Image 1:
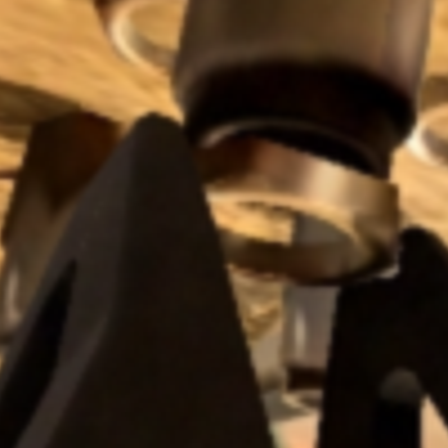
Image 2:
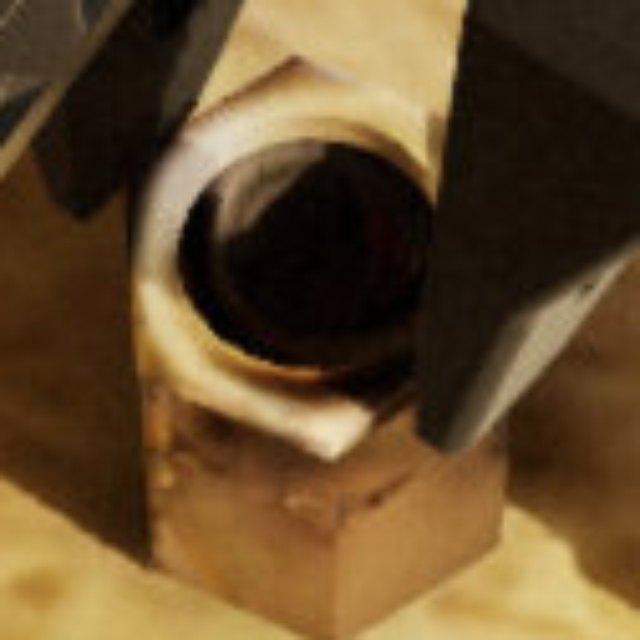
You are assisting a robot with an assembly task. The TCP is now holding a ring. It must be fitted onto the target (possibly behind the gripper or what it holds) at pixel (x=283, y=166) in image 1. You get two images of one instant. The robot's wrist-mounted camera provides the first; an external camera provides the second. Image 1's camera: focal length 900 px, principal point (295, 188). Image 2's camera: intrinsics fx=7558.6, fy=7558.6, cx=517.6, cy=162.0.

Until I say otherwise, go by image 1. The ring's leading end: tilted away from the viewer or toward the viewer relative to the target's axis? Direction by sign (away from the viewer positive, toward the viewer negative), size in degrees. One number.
-0.7
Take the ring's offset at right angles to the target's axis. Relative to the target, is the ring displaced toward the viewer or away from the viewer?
Away from the viewer
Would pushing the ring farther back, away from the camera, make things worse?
Yes
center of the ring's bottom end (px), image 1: (274, 206)
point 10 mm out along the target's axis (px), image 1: (268, 260)
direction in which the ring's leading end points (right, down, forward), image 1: [0.15, -0.89, 0.42]
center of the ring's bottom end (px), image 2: (312, 264)
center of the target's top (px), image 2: (322, 231)
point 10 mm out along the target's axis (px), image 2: (322, 171)
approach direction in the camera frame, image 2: [-0.03, 0.42, 0.91]
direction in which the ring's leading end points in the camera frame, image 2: [-0.01, 0.41, 0.91]
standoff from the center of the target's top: 2.8 mm
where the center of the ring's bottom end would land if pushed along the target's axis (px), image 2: (312, 280)
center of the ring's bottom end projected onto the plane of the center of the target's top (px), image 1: (278, 182)
